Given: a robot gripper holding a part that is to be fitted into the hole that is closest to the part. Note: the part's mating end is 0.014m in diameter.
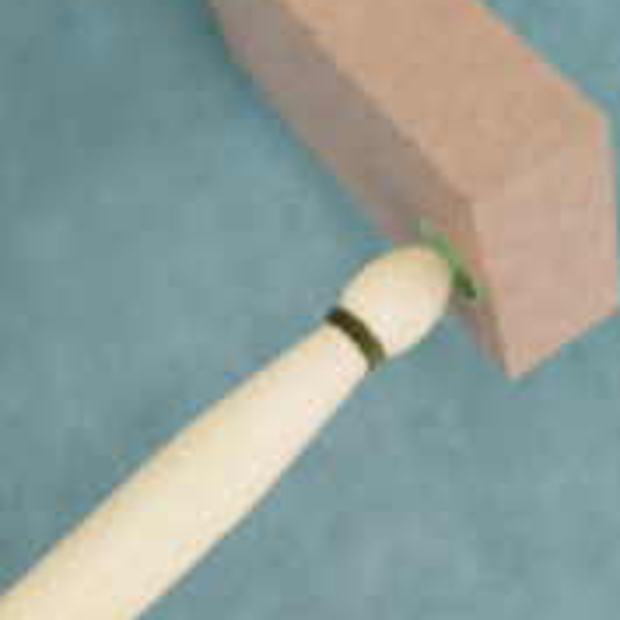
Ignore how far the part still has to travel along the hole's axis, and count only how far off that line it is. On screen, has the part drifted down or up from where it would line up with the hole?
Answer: Up
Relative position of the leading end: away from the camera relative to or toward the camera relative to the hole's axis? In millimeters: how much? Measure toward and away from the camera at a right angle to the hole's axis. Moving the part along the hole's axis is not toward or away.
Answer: Can't tell exactly from this view: somewhere between 3 mm toward and 8 mm away. A closer look or another angle would help.
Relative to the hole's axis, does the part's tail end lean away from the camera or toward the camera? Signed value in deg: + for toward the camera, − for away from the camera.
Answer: +6
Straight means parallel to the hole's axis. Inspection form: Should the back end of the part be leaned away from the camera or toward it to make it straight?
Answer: The back end should be leaned 6° away from the camera.
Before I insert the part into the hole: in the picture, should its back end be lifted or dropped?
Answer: Lifted
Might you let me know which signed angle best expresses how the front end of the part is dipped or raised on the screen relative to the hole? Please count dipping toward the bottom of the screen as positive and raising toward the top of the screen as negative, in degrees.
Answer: -9°
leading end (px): (440, 258)
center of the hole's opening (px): (449, 263)
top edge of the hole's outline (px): (424, 225)
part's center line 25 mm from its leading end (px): (328, 363)
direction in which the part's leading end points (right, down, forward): [0.70, -0.64, 0.31]
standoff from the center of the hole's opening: 1 mm
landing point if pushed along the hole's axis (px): (443, 256)
